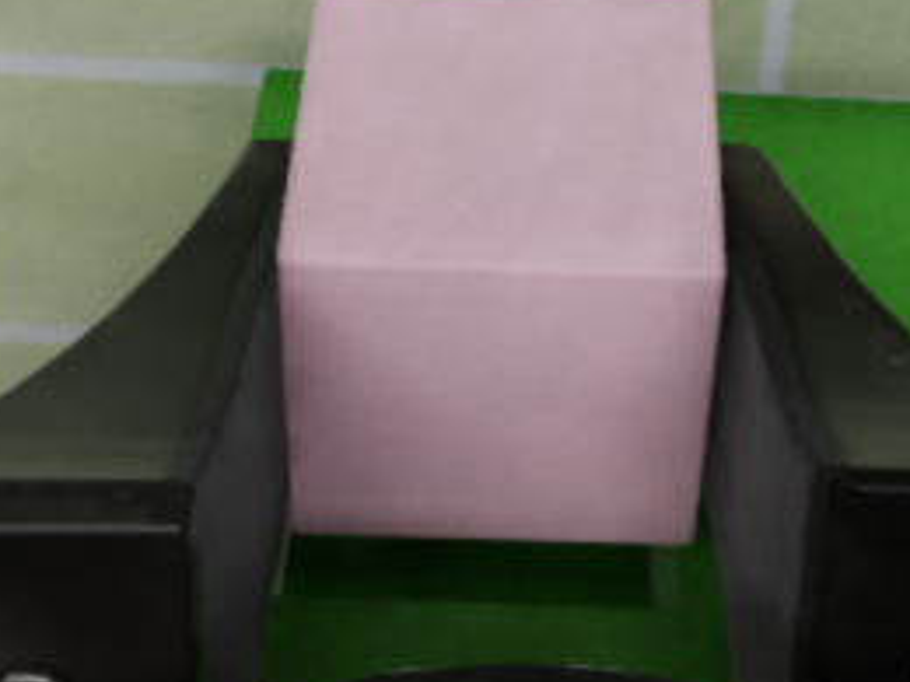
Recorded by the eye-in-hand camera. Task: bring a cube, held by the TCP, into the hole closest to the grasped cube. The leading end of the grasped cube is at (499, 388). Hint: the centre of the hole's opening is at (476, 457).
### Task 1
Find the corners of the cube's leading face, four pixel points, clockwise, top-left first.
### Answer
(327, 246), (682, 257), (693, 549), (289, 538)

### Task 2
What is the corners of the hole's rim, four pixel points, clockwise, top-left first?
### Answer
(298, 324), (664, 340), (680, 609), (256, 594)

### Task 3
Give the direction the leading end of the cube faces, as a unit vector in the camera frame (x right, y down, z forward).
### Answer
[-0.06, 0.79, 0.61]

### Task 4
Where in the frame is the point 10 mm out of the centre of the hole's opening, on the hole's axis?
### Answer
(481, 373)

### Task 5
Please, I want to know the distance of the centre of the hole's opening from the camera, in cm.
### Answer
21.9 cm

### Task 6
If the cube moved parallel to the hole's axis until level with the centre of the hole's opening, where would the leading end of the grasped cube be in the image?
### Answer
(496, 429)

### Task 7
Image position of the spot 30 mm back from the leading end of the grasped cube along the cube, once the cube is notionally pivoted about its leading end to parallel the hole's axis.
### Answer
(517, 120)

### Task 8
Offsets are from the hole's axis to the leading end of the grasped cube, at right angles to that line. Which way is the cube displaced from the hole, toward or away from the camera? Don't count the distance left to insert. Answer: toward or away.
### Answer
away

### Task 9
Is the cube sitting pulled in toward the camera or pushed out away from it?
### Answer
Pushed out away from the camera, 4.0 mm.

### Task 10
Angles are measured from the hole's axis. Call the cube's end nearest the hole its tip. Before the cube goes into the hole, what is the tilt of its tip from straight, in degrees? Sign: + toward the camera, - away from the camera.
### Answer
-9.0°

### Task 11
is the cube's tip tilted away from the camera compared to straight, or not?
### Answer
yes

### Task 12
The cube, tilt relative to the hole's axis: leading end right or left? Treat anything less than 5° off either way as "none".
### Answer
none

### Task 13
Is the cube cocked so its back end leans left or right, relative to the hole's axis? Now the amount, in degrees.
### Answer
left, 1.2°

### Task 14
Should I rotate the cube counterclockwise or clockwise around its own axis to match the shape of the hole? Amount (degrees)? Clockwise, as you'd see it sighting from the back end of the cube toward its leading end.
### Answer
counterclockwise, 0.3°

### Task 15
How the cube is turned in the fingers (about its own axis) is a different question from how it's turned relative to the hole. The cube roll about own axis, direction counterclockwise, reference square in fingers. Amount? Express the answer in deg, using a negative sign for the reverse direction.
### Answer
-1.4

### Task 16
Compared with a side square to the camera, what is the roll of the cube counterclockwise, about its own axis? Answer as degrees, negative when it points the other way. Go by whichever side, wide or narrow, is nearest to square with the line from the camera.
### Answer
-0.5
